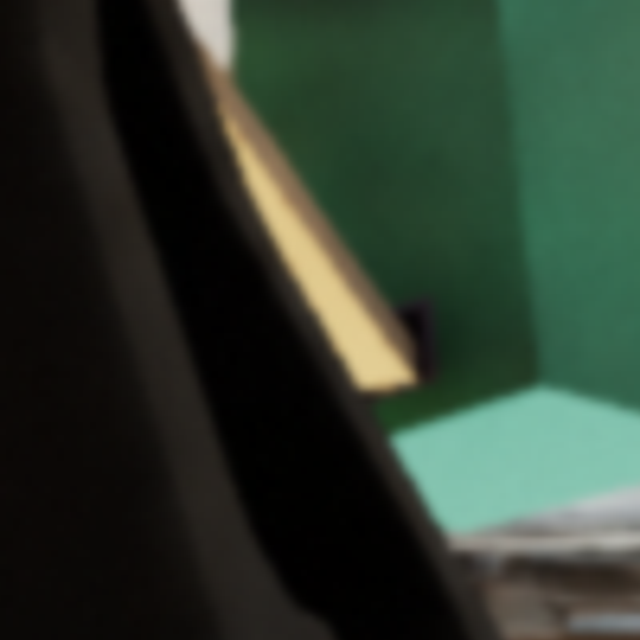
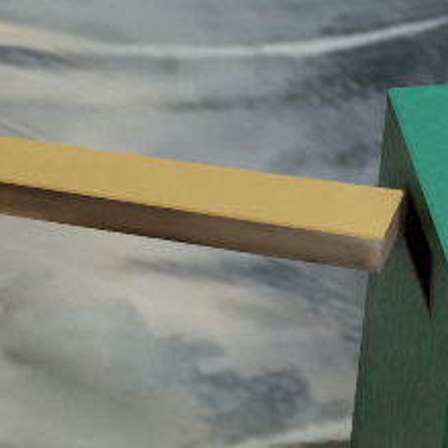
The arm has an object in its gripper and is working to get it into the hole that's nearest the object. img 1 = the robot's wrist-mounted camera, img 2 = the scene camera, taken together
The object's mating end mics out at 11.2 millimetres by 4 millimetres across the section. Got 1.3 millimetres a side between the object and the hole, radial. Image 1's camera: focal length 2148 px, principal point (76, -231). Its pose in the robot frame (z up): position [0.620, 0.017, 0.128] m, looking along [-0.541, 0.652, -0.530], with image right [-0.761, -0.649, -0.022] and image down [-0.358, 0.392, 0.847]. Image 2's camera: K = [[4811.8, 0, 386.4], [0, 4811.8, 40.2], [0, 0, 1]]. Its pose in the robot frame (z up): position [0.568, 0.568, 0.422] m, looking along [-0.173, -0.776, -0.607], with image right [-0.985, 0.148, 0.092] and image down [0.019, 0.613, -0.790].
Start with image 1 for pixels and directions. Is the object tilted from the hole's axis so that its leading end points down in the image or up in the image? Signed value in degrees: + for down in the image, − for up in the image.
+18

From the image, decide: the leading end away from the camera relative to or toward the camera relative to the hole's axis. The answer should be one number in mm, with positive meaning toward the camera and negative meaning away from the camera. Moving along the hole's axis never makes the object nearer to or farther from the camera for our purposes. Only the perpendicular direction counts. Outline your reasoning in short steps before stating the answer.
Image 1: leading end at (357, 371), hole at (371, 359)
Image 2: leading end at (392, 231), hole at (419, 249)
Let g be the gap along the axis, d the offset away from image 1's camera, and s the offset downward in image 1
s ≈ 1.4 mm
In image 1 it looks 1.0 mm out along the axis: 0.74 g + 0.67 d = 1.0
In image 2 it looks 2.9 mm out along the axis: 0.97 g - 0.1 d - 0.2 s = 2.9
Solving: g = 3.1 mm, d = -1.9 mm
Answer: +1.9

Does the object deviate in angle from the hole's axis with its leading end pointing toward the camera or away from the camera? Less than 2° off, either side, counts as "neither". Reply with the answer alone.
Away

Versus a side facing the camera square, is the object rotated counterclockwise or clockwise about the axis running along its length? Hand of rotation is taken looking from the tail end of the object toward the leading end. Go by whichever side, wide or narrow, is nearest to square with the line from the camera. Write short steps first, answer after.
Across its leading end, its midline runs from (301, 379) to (414, 363)
Square to the camera, that would run from (311, 408) to (404, 334)
So it's rolled about 33° clockwise
Answer: Clockwise
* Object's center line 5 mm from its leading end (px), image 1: (340, 348)
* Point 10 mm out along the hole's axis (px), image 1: (292, 338)
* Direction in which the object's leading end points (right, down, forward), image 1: [0.41, 0.61, 0.68]
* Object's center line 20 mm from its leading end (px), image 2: (227, 208)
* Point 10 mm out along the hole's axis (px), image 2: (334, 255)
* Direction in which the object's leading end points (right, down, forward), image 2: [0.96, 0.12, -0.26]
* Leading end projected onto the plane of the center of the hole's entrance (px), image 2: (418, 229)
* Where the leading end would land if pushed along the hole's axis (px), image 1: (381, 377)
